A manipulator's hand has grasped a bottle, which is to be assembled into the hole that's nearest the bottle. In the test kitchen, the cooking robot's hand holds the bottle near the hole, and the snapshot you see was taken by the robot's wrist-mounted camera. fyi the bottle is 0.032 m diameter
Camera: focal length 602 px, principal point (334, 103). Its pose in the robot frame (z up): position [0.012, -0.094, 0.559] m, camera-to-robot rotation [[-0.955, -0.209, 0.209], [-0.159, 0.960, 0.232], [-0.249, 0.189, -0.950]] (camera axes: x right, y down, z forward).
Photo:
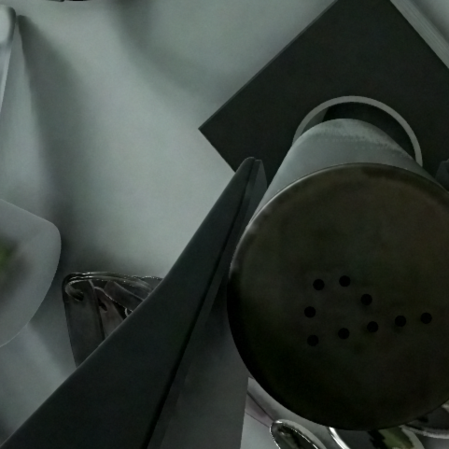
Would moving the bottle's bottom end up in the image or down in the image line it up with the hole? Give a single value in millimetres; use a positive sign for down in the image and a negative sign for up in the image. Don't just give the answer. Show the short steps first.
Leading end at (344, 183), hole at (354, 162)
Gap along the axis ≈ 12.2 mm
Pushed straight in, it lands at (355, 168)
Its miss has a component of 6.6 px down in the image
Scale that way ≈ 3.6 px/mm
Offset = 6.6 / 3.6 = 1.8 mm
Final answer: -1.8
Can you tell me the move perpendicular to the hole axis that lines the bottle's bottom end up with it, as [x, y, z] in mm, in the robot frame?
[0.5, -1.8, 0.0]
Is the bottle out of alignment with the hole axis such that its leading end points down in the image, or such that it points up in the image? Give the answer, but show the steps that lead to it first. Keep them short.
Leading end at (344, 183)
50 mm back along its center line: (353, 235)
If it were straight, that would be at (276, 276)
The difference has a component of 43.2 px up in the image
At about 5.59 px/mm, that's 43.2 / 5.59 = 7.7 mm
Its tail end leans asin(7.7 / 50) = 9° that way, so its leading end points down in the image
Final answer: Down
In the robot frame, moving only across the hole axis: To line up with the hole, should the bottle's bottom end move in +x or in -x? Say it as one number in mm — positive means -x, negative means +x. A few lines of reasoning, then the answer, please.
Move right ≈ -0.2 mm, along [-0.99, -0.16, 0.00]
Move down in the image ≈ -1.8 mm, along [-0.16, 0.99, 0.00]
x: -0.2 × -0.99 + -1.8 × -0.16 = 0.5 mm
Final answer: -0.5
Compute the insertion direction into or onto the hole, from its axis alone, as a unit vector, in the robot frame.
[0.00, 0.00, -1.00]
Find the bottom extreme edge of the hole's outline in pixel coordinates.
(354, 220)
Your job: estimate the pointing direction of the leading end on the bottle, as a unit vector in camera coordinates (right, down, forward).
[-0.01, -0.04, 1.00]
